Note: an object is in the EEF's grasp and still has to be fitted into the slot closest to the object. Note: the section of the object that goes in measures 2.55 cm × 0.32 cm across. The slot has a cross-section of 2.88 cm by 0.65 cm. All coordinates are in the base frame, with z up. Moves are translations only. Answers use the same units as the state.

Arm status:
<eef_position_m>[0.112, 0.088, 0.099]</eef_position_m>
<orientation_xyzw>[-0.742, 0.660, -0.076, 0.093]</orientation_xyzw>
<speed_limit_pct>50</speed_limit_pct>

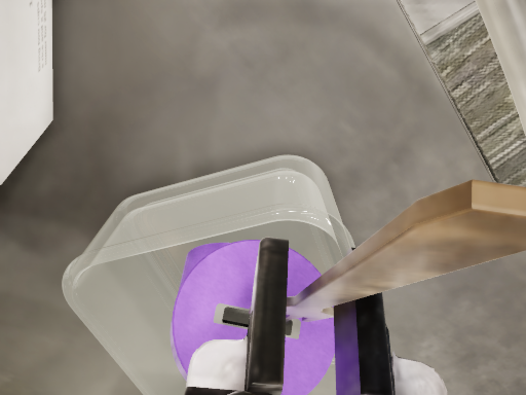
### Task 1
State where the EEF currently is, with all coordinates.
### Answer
[0.112, 0.088, 0.099]
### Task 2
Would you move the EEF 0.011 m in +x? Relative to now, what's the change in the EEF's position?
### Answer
[0.011, 0.000, 0.000]
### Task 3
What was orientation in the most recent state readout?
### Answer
[-0.742, 0.660, -0.076, 0.093]
